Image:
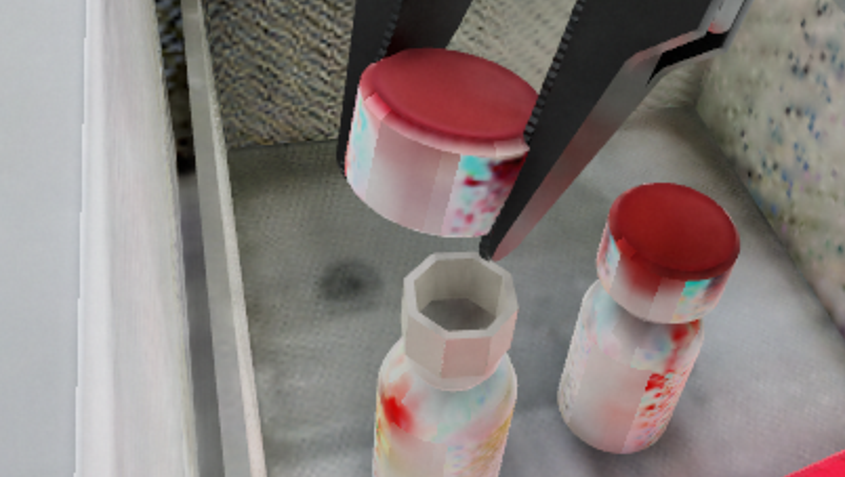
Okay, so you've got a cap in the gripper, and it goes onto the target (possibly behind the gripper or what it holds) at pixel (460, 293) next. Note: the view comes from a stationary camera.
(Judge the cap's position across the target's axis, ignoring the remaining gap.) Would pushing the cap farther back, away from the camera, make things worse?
No

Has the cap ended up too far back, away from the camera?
No

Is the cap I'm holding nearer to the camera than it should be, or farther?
It's nearer than it should be.

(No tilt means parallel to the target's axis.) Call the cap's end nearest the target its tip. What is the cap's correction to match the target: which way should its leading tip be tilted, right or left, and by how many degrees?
Right, 6 degrees

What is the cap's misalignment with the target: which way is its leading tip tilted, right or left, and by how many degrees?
Left, 6 degrees

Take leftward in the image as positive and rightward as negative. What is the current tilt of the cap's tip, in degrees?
6°

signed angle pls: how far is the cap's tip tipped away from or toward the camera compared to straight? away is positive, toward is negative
-10°

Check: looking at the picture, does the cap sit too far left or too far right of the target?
Too far left
